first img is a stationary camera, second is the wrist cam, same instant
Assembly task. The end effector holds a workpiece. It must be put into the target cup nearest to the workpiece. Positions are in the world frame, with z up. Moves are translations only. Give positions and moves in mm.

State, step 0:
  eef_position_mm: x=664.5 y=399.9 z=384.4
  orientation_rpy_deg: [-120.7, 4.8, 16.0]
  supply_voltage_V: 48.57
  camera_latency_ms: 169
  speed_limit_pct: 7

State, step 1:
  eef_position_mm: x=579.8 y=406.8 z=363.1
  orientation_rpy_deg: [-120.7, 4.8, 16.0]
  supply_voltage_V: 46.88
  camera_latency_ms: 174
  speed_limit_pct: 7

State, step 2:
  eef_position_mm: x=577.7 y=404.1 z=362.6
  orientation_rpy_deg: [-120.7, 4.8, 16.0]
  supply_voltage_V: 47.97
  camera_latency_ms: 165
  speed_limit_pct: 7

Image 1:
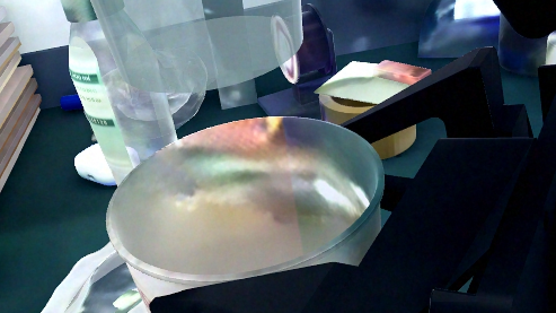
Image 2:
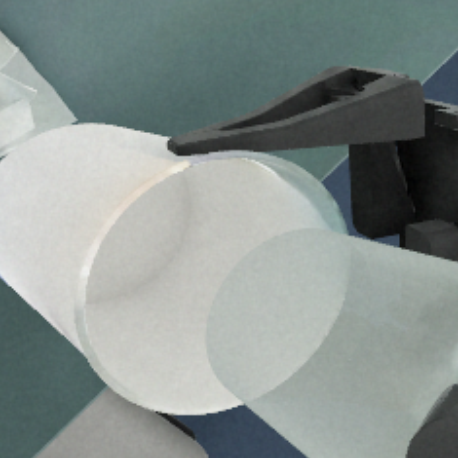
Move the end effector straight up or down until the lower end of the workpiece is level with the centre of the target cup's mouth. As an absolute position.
x=577.7 y=404.1 z=319.2
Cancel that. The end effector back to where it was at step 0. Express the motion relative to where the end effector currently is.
x=86.8 y=-4.2 z=21.8
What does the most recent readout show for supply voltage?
47.97 V
